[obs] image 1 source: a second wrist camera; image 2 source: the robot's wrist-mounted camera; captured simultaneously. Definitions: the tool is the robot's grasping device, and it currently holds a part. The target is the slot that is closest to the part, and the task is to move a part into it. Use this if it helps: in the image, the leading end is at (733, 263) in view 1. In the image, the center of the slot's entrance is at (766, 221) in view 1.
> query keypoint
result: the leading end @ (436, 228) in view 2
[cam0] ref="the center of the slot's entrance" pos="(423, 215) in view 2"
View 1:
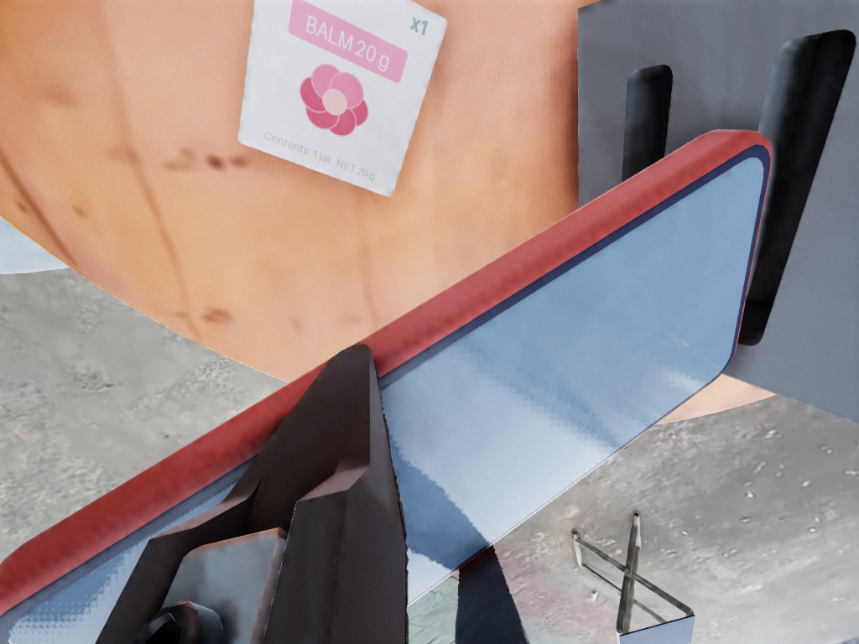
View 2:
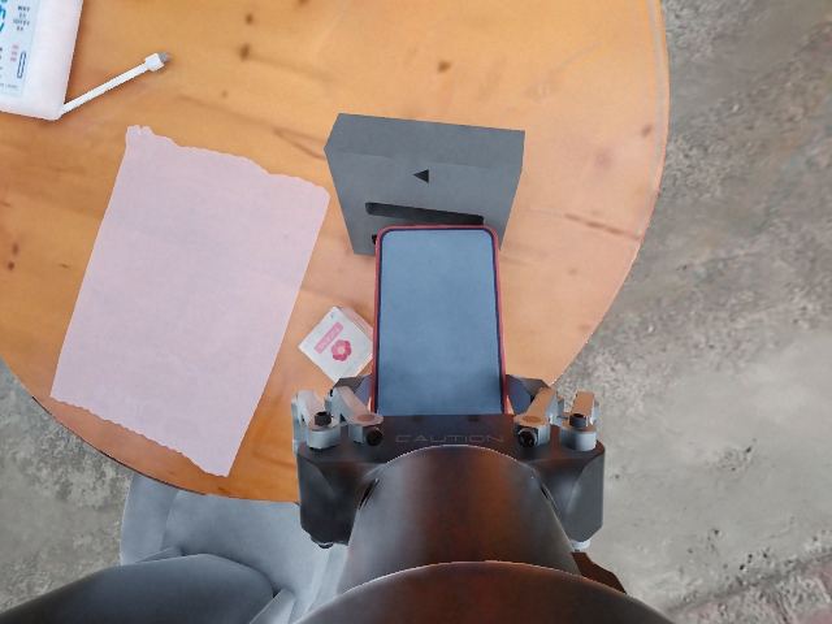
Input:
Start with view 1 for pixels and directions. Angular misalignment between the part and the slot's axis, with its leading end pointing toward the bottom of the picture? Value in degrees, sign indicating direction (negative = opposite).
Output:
-13
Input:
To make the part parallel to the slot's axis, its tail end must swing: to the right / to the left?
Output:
Right
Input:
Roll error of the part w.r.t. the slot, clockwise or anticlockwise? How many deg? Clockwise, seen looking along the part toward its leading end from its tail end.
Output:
Clockwise, 1°
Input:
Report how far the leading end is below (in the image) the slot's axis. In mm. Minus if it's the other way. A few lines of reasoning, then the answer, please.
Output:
Leading end at (733, 263), slot at (766, 221)
Gap along the axis ≈ 7.5 mm
Pushed straight in, it lands at (746, 253)
Its miss has a component of 38.8 px toward the bottom of the picture
Scale that way ≈ 3.95 px/mm
Offset = 38.8 / 3.95 = 9.8 mm
Answer: 9.8
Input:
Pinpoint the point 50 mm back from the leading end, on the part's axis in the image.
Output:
(590, 361)
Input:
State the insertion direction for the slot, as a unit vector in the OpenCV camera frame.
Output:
[0.80, -0.46, 0.39]
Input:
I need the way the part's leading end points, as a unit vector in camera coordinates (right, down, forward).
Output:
[0.84, -0.52, 0.14]
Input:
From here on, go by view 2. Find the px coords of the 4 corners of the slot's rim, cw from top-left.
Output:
(364, 201), (485, 215), (482, 228), (367, 214)
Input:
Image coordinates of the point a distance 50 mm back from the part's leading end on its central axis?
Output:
(437, 301)
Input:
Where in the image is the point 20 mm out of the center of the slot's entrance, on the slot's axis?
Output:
(418, 239)
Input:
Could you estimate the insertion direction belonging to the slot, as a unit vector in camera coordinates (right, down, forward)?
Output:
[0.18, -0.88, 0.44]
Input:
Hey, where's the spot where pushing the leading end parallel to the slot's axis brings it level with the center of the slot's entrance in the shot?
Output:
(438, 219)
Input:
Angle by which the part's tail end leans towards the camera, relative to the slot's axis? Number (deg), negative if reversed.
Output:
-10
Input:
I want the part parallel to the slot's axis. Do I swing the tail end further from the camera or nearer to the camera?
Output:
Nearer
